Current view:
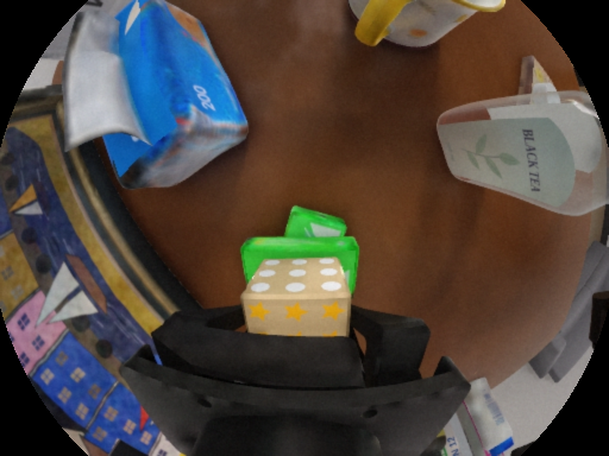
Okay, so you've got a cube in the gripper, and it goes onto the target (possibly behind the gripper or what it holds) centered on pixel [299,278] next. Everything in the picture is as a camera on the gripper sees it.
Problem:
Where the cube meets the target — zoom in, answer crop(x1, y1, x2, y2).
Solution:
crop(180, 210, 380, 410)
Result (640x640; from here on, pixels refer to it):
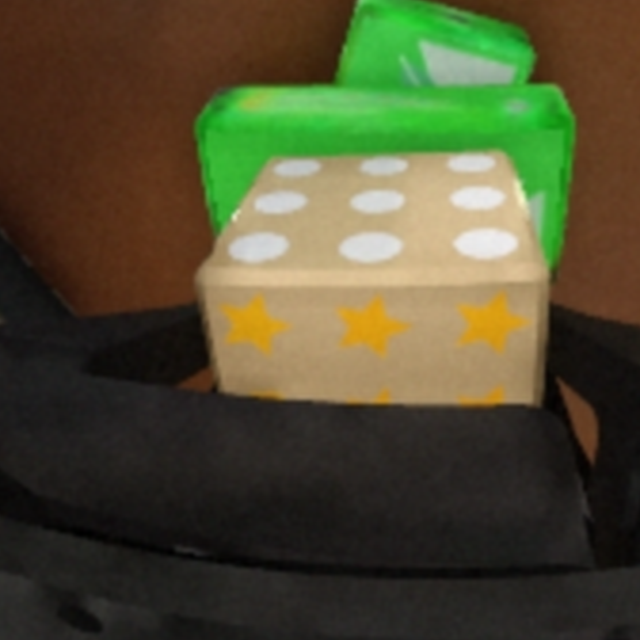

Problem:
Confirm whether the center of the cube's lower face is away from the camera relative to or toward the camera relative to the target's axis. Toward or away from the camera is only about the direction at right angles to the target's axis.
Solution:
away

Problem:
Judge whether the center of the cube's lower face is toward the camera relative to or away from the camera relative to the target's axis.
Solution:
away

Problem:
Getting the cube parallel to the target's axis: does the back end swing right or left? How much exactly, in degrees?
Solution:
right, 1 degree

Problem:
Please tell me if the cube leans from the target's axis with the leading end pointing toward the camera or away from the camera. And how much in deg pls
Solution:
away, 8 degrees

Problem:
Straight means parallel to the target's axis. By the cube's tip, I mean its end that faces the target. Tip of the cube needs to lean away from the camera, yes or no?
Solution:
No

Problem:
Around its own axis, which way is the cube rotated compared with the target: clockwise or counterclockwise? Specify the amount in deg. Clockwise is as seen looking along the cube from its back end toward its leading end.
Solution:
counterclockwise, 2 degrees

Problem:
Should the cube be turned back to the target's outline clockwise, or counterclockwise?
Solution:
clockwise

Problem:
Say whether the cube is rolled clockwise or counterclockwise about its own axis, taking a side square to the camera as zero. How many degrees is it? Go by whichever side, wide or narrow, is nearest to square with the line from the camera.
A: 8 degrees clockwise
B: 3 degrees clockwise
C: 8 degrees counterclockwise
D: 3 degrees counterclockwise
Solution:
C

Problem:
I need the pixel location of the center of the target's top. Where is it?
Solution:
(385, 218)

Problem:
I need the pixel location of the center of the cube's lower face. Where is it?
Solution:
(392, 261)

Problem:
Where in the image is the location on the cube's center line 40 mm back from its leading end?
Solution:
(382, 366)

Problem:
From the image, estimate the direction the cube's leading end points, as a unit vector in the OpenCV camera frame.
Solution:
[0.04, -0.20, 0.98]

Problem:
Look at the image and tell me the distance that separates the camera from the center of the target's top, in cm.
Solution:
16.0 cm

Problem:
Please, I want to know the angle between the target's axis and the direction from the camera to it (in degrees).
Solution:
33 degrees

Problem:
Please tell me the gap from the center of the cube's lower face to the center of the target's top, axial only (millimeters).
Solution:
5 mm

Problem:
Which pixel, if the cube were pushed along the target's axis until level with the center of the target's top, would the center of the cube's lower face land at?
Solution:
(393, 247)

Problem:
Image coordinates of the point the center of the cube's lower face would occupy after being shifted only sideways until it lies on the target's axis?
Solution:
(384, 231)
